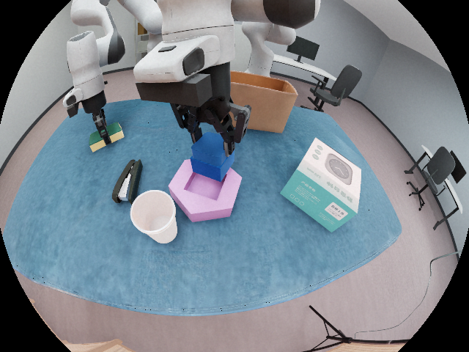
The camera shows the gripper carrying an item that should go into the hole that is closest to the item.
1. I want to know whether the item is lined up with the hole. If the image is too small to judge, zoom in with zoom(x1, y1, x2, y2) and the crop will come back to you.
zoom(160, 120, 260, 220)
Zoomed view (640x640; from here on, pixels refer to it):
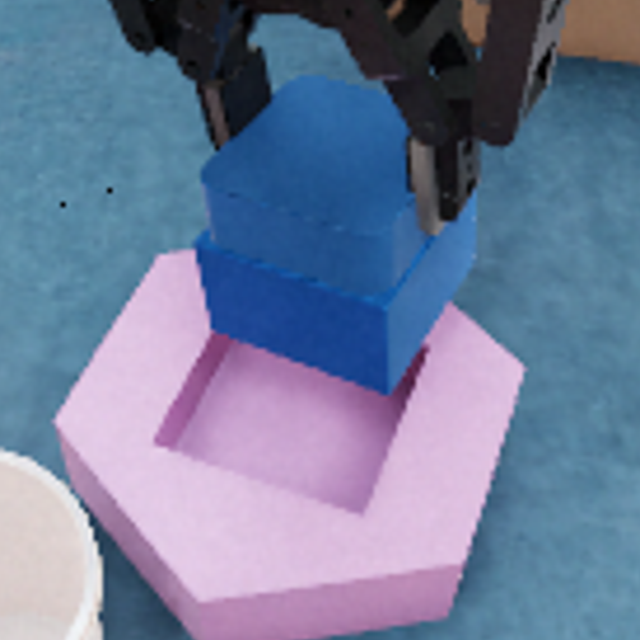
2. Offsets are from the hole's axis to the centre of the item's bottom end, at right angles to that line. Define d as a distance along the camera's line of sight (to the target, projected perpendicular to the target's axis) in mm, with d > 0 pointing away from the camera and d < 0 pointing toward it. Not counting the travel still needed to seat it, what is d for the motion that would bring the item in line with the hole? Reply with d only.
-29.6
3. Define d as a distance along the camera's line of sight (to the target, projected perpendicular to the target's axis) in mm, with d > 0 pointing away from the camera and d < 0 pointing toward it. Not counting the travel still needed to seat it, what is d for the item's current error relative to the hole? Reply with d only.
29.6
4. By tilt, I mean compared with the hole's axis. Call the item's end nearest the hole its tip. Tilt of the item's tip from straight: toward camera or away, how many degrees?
Toward, 2.7°
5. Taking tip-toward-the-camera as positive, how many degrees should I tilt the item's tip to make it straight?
-2.7 degrees
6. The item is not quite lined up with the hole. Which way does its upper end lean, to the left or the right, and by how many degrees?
To the left, 6.8°
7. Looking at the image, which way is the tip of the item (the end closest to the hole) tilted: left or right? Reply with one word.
right
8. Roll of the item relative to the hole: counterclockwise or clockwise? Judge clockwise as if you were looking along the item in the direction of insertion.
Clockwise
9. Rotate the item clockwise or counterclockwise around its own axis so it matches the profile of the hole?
Counterclockwise
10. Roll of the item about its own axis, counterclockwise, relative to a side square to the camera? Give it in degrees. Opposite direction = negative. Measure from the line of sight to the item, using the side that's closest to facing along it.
-31.4
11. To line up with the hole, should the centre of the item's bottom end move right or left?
Left
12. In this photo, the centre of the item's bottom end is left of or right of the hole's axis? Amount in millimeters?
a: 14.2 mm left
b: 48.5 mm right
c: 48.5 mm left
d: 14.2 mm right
d
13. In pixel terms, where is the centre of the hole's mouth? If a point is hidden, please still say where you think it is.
(295, 393)
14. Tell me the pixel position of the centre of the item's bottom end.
(344, 294)
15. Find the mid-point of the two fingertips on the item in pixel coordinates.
(342, 178)
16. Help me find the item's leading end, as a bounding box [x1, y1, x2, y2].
[209, 208, 475, 397]
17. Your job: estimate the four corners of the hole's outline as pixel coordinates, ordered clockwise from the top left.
(238, 286), (430, 346), (363, 516), (150, 443)
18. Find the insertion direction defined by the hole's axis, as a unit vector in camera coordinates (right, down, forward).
[-0.16, 0.63, 0.76]
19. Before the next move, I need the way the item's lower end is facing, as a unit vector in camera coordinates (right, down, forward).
[-0.03, 0.66, 0.75]
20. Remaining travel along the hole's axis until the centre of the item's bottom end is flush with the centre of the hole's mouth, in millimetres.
Hard to tell at this size: probably 0 to 33 mm. A closer look would help.
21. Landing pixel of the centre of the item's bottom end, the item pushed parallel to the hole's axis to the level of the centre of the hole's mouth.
(342, 325)
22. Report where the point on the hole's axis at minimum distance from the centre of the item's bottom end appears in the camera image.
(296, 362)
